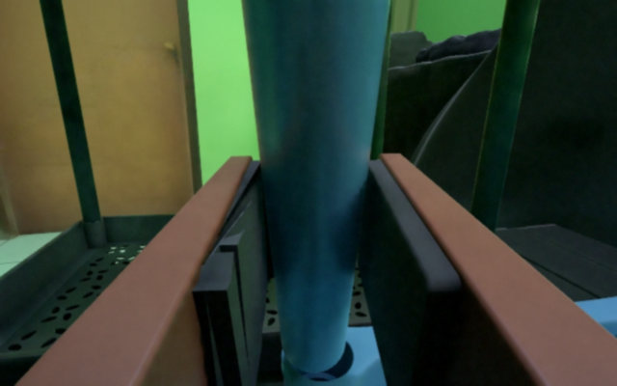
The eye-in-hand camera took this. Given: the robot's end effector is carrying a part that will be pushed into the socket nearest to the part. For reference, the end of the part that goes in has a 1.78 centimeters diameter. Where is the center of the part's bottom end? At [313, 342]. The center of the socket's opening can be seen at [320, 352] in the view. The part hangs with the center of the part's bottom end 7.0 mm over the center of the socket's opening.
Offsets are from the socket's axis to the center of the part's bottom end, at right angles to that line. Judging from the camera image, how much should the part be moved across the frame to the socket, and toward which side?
2 mm toward the right

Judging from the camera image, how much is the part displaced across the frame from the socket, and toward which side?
2 mm toward the left

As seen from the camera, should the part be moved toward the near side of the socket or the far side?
far

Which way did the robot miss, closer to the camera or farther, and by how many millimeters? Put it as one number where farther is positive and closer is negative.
-4 mm

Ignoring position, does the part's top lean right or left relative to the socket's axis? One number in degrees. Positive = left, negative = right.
0

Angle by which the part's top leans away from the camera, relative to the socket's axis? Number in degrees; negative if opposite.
-17

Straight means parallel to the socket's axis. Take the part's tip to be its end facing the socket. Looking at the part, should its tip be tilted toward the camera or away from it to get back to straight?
toward
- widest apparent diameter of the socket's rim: 65 px
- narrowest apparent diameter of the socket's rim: 50 px
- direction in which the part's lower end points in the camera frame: [0.00, 0.84, 0.55]
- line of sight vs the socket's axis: 47°
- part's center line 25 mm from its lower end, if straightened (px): [315, 262]
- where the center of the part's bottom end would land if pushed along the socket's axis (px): [312, 363]
